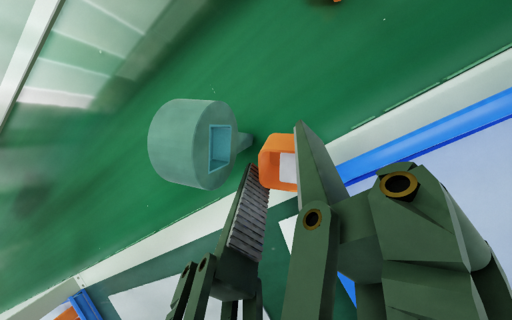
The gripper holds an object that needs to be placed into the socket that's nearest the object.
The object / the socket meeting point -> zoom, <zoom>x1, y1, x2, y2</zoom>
<zoom>150, 80, 300, 230</zoom>
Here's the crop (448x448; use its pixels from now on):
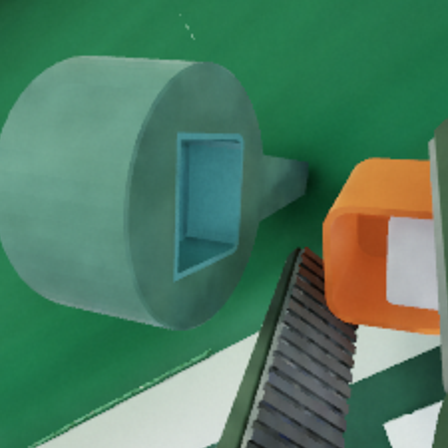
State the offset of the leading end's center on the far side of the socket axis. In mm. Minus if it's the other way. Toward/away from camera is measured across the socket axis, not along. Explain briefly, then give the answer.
Leading end at [339, 233], socket at [212, 200]
Gap along the axis ≈ 36.7 mm
Pushed straight in, it lands at [216, 215]
Its miss has a component of 5.6 px farther from the camera
Scale that way ≈ 1.69 px/mm
Offset = 5.6 / 1.69 = 3.3 mm
Answer: +3.3
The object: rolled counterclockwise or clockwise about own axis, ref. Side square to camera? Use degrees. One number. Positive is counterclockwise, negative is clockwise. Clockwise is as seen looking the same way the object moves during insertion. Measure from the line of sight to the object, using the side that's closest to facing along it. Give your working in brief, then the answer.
Across its leading end, its midline runs from [338, 185] to [341, 276]
Square to the camera, that would run from [344, 182] to [334, 285]
So it's rolled about 30° counterclockwise
Answer: +30
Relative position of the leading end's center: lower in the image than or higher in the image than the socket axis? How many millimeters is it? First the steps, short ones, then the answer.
Leading end at [339, 233], socket at [212, 200]
Gap along the axis ≈ 36.7 mm
Pushed straight in, it lands at [216, 215]
Its miss has a component of 13.4 px down in the image
Scale that way ≈ 3.53 px/mm
Offset = 13.4 / 3.53 = 3.8 mm
Answer: 3.8 mm lower
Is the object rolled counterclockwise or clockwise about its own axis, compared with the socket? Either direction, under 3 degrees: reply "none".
counterclockwise
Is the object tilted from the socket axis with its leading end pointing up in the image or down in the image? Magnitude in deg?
3 degrees down
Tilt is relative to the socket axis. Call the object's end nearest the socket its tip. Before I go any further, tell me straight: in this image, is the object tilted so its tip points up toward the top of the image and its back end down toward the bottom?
No
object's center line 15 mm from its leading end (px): [396, 239]
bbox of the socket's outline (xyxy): [177, 139, 241, 273]
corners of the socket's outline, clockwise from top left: [180, 139], [241, 139], [236, 246], [177, 273]
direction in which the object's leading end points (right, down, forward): [-0.96, -0.10, 0.27]
